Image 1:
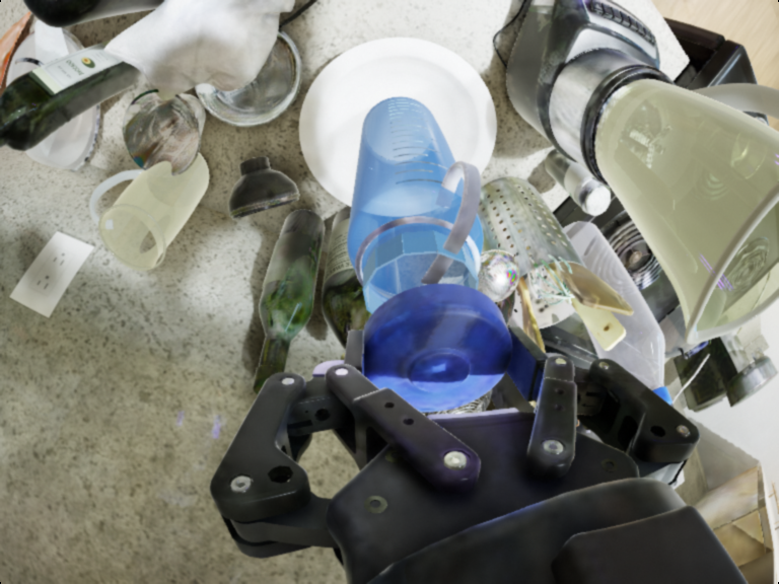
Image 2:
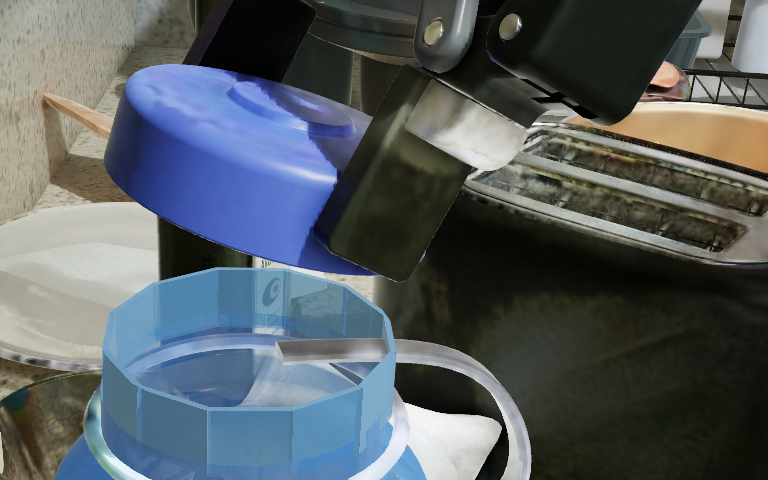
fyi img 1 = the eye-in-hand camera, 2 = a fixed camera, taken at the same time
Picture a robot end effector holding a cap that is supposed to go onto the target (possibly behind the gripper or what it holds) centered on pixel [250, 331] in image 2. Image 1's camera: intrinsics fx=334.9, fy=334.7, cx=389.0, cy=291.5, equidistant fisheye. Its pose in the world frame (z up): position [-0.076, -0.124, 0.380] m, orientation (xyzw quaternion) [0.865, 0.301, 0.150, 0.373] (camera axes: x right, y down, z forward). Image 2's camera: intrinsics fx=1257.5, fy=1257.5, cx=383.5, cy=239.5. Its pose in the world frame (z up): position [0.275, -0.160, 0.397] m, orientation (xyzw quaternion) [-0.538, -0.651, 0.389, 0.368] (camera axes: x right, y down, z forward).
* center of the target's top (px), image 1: [421, 295]
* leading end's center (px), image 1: [435, 341]
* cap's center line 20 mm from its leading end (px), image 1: [441, 369]
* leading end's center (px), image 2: [267, 206]
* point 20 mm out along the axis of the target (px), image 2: [251, 252]
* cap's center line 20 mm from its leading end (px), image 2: [291, 118]
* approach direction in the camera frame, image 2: [-0.06, 0.90, 0.43]
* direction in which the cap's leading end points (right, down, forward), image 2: [-0.28, 0.92, 0.29]
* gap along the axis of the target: 3.25 cm
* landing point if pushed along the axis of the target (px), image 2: [264, 337]
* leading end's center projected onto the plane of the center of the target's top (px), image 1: [428, 293]

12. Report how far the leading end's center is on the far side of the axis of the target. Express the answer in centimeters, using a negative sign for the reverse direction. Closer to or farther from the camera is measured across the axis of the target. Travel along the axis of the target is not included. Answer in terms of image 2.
-0.27

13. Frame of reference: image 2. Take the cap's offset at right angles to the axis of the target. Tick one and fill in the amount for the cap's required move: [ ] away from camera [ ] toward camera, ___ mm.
Away from camera, 2.7 mm

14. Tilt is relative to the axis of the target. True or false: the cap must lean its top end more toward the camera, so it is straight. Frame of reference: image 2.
True

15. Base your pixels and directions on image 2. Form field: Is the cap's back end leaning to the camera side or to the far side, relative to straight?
The back end leans 6° to the far side.

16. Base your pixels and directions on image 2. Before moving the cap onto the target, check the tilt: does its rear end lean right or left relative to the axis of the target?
right

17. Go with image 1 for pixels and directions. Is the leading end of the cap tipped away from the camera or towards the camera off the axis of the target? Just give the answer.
away

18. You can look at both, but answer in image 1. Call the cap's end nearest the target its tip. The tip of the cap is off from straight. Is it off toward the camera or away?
away
